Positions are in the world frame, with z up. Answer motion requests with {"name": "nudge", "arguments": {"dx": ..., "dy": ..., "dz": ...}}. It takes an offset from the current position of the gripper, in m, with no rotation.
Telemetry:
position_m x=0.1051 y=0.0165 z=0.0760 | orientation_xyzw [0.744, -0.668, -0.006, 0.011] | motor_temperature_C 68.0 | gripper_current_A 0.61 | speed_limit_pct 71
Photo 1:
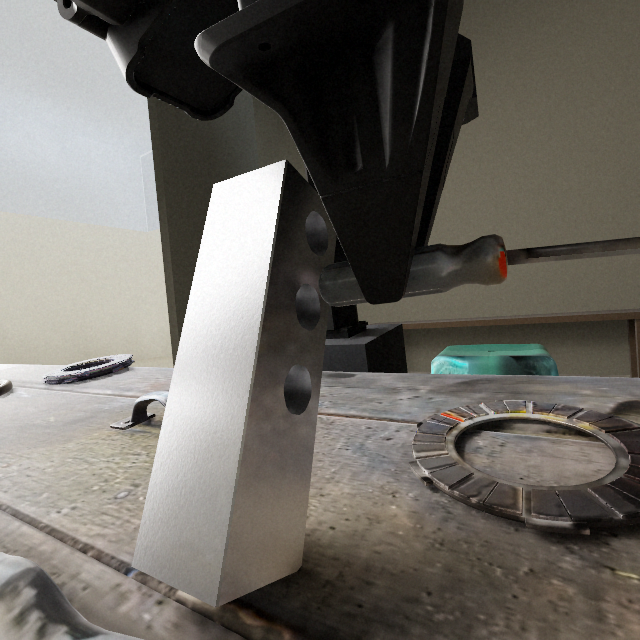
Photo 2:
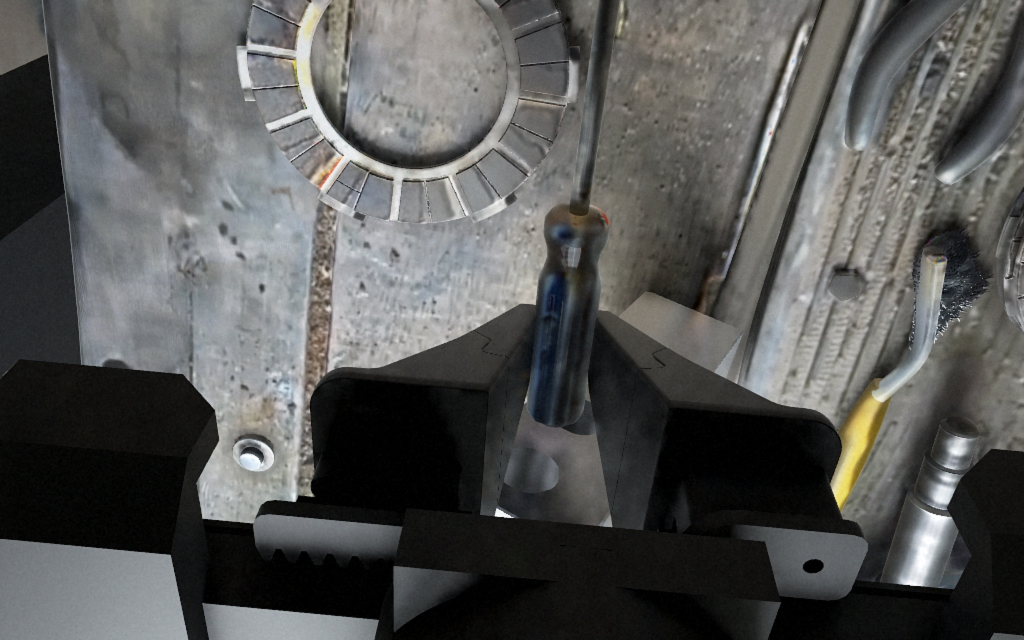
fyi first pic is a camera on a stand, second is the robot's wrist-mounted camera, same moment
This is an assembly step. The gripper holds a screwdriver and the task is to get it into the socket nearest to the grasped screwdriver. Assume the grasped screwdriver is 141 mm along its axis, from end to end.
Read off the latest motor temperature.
68.0 C
